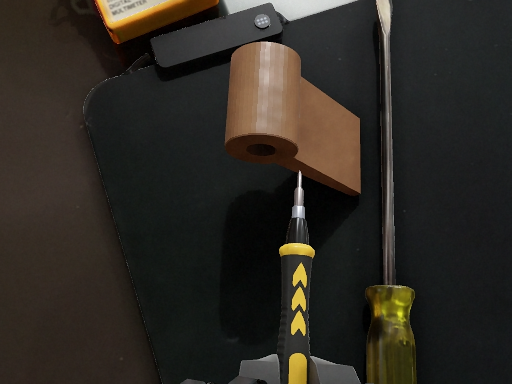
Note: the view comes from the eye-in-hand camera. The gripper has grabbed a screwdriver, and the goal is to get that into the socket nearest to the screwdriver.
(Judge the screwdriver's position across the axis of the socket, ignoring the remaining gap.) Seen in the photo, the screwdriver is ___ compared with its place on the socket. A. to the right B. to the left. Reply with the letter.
A
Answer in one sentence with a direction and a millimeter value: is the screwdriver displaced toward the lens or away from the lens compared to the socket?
It is displaced 2.4 mm toward the lens.
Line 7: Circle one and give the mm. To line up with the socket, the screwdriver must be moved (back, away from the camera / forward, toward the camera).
Back, away from the camera, 2.4 mm
